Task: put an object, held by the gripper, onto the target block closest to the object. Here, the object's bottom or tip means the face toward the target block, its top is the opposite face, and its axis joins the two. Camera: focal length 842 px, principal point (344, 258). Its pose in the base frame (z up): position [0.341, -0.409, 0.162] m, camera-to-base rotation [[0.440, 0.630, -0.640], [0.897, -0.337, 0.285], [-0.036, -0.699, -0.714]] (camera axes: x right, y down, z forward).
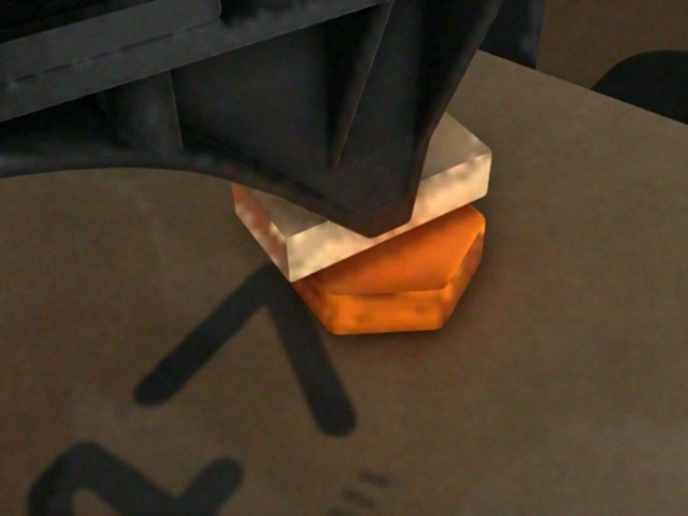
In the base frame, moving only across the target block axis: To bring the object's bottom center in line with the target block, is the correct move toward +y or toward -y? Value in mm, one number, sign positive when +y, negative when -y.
2
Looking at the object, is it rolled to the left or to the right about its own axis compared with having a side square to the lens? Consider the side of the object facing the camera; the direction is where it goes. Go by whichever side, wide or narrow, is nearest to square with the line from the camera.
right
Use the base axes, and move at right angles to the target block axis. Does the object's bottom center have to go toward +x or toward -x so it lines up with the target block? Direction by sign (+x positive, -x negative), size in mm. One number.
5
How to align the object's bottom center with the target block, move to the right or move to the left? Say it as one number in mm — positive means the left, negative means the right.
-5
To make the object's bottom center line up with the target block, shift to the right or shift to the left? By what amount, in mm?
5 mm right
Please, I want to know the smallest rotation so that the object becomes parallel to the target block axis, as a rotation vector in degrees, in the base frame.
[1, 0, 0]
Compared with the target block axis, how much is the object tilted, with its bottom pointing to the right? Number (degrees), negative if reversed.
-1
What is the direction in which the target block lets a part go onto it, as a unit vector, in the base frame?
[0.00, 0.00, -1.00]
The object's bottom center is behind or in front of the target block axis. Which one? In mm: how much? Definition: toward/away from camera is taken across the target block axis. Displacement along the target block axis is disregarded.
4 mm behind
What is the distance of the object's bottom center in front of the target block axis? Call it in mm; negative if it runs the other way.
-4
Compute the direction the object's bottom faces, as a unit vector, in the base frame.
[-0.01, -0.01, -1.00]
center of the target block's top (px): (380, 223)
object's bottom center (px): (362, 205)
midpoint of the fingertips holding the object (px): (355, 196)
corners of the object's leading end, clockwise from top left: (234, 214), (423, 137), (488, 196), (289, 285)
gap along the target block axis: 3 mm
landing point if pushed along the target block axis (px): (362, 214)
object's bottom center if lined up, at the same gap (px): (380, 214)
